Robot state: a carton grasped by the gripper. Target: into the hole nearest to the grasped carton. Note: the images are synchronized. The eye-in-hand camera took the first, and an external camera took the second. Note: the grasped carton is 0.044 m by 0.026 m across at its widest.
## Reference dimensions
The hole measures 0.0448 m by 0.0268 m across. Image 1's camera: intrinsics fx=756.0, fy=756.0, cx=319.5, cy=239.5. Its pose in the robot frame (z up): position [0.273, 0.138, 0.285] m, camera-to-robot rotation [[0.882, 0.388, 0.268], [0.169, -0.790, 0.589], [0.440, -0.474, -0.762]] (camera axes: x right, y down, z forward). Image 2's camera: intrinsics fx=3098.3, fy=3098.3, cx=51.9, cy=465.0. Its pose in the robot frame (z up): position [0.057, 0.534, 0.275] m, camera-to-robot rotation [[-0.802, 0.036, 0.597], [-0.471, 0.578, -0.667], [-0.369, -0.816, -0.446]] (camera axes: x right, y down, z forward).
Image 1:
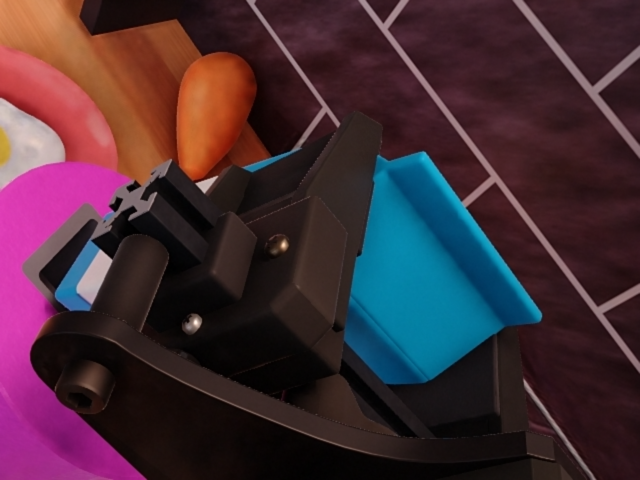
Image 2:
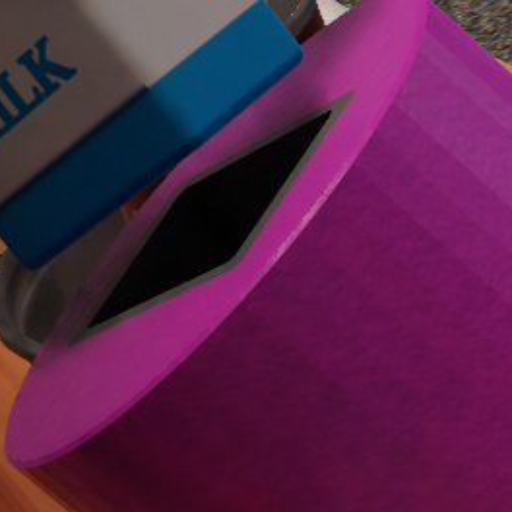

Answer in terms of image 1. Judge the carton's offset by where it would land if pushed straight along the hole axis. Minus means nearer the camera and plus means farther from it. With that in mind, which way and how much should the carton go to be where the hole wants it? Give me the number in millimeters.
+2.1 mm
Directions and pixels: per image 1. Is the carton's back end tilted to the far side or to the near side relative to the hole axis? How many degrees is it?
12° to the near side
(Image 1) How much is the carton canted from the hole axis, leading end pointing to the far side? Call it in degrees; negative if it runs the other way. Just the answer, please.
12
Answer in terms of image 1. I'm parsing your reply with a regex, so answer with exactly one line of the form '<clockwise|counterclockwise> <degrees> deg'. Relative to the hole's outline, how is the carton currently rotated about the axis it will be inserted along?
counterclockwise 13 deg
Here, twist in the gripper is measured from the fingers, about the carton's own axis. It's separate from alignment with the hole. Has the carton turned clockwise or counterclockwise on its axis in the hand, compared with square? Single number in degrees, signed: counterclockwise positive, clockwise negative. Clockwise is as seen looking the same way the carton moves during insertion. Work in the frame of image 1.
1
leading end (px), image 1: (144, 308)
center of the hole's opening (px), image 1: (124, 311)
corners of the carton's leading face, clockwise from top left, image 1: (105, 211), (222, 317), (182, 401), (49, 296)
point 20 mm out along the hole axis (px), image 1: (180, 285)
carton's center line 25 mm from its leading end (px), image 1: (212, 295)
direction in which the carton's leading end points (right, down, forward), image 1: [-0.76, 0.17, 0.63]
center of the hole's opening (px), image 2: (205, 222)
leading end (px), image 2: (166, 169)
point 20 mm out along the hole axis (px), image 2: (94, 126)
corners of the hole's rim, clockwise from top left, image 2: (182, 189), (336, 106), (232, 260), (84, 331)
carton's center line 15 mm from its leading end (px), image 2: (96, 81)
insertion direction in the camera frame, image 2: [0.75, 0.62, 0.23]
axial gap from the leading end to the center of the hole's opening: 8.5 mm
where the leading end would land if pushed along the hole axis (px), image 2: (213, 210)
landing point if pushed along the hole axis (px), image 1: (121, 319)
